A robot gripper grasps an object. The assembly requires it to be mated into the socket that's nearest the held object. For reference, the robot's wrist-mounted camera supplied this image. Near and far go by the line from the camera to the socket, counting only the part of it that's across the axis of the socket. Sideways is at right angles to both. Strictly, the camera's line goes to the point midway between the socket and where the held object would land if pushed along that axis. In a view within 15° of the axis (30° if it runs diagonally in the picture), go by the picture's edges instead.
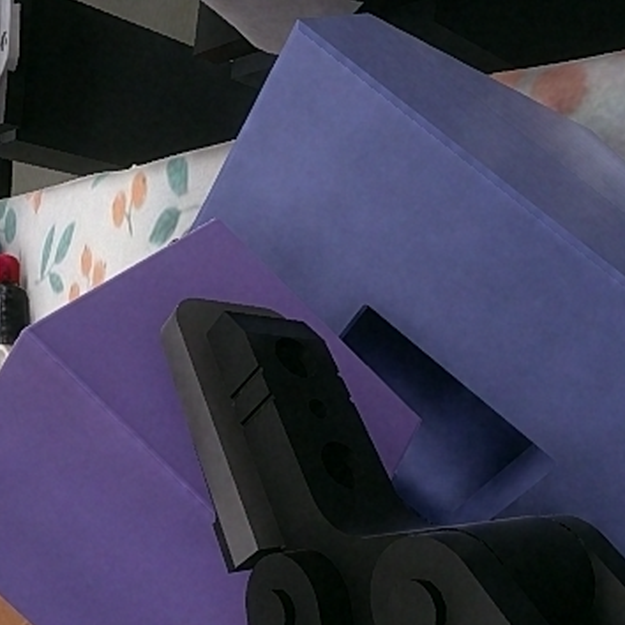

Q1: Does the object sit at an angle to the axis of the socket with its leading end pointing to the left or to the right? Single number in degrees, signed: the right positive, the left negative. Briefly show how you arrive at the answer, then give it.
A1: Leading end at (244, 400)
30 mm back along its center line: (162, 485)
If it were straight, that would be at (159, 483)
The difference has a component of 3.5 px to the right
At about 6.0 px/mm, that's 3.5 / 6.0 = 0.6 mm
Its tail end leans asin(0.6 / 30) = 1° that way, so its leading end points to the left
So: -1
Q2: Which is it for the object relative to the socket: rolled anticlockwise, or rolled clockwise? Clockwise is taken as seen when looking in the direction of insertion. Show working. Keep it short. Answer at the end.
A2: Across its leading end, its midline runs from (150, 309) to (338, 490)
Matched to the socket, that would run from (145, 319) to (346, 483)
So it's rolled about 6° clockwise
So: Clockwise
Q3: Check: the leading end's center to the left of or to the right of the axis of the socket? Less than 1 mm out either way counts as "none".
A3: Left
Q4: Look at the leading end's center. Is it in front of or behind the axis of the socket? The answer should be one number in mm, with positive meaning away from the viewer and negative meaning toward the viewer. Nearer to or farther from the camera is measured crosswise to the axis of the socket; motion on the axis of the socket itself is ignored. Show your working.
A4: Leading end at (244, 400), socket at (388, 457)
Gap along the axis ≈ 25.9 mm
Pushed straight in, it lands at (298, 348)
Its miss has a component of 30.3 px toward the viewer
Scale that way ≈ 3.56 px/mm
Offset = 30.3 / 3.56 = 8.5 mm
So: -8.5
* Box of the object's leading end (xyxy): [98, 214, 429, 545]
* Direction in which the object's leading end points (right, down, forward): [0.43, -0.47, 0.78]
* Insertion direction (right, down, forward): [0.44, -0.45, 0.77]
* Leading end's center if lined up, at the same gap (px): (349, 523)
